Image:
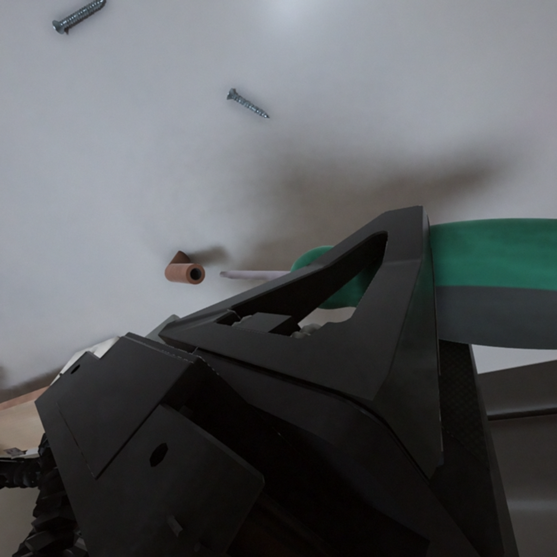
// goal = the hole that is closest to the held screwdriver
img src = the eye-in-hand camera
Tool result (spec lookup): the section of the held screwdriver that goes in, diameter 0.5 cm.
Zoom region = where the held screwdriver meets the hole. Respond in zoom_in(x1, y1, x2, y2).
zoom_in(150, 220, 250, 320)
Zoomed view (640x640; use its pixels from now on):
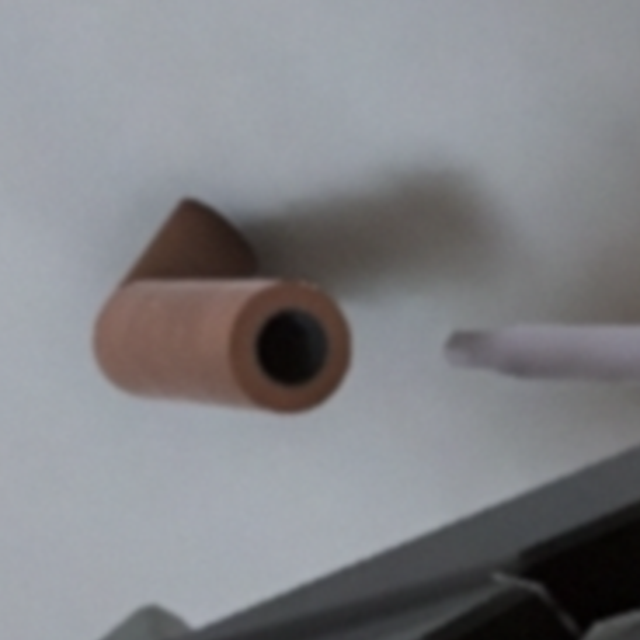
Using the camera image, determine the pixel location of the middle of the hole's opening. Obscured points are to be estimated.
[291, 348]
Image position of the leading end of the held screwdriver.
[446, 350]
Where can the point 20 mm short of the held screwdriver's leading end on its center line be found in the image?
[555, 352]
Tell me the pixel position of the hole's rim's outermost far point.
[327, 349]
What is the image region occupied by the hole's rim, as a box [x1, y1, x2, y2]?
[255, 310, 327, 386]
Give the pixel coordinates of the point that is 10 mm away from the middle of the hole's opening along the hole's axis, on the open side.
[333, 350]
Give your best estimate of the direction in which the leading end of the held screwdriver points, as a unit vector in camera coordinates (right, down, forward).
[-0.63, -0.02, 0.78]
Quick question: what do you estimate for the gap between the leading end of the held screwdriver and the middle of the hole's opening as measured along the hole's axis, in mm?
27
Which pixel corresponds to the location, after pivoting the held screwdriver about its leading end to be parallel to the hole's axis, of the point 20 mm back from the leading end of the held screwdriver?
[554, 355]
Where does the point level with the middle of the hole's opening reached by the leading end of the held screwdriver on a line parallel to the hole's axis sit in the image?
[324, 343]
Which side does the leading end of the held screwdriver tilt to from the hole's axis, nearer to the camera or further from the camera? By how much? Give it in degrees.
0 degrees
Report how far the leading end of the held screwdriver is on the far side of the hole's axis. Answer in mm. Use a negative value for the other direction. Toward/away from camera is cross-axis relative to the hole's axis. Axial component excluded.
4
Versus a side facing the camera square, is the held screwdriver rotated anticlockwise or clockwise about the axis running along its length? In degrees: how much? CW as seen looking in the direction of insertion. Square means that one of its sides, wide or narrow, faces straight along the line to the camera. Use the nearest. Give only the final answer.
3 degrees clockwise
